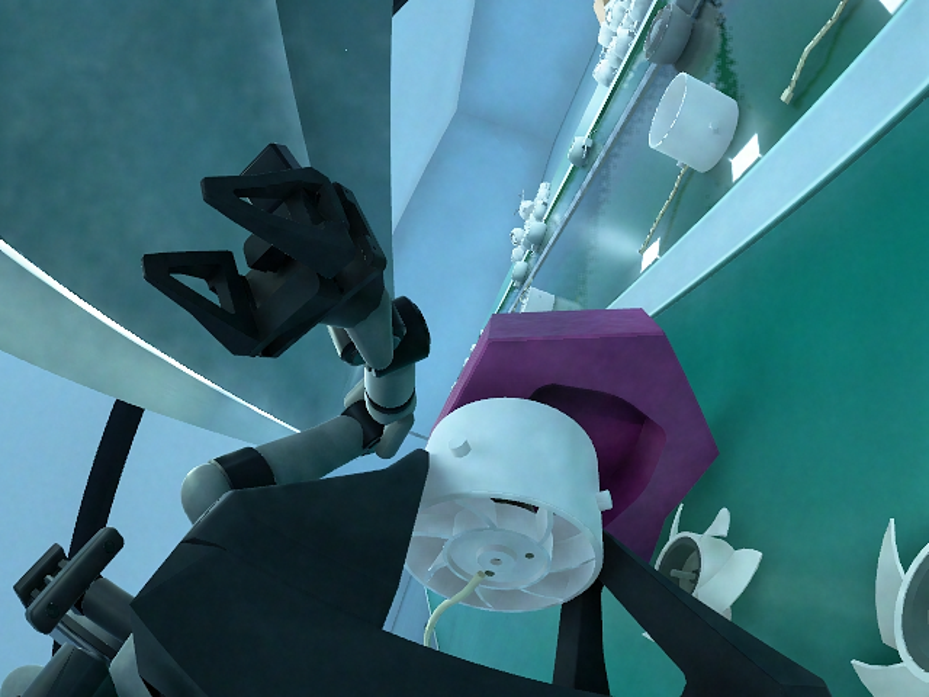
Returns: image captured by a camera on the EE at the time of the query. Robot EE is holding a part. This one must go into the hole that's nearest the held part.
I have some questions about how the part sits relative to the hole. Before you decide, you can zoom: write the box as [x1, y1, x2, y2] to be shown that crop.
[230, 167, 760, 697]
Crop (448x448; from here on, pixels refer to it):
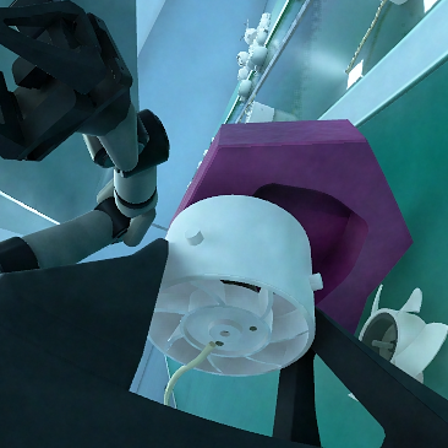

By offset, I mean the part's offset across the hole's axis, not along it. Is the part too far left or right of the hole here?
left

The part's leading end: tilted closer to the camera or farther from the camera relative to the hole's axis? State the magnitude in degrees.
7 deg closer

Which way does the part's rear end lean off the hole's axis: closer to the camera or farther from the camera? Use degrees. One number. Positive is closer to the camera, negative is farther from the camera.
-7

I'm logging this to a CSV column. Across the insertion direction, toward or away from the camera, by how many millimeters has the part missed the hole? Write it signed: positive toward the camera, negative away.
5.9

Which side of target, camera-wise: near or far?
Near.

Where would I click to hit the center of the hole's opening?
(291, 252)

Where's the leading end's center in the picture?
(237, 255)

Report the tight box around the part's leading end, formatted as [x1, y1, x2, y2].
[166, 195, 310, 301]

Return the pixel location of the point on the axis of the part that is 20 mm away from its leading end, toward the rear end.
(230, 299)

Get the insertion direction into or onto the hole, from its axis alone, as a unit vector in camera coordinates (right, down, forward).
[0.10, -0.35, 0.93]

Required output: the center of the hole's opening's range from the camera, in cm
14.1 cm

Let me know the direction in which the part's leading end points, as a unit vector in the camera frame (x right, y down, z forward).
[0.18, -0.47, 0.87]

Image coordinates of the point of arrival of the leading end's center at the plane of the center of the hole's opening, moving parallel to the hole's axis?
(237, 244)
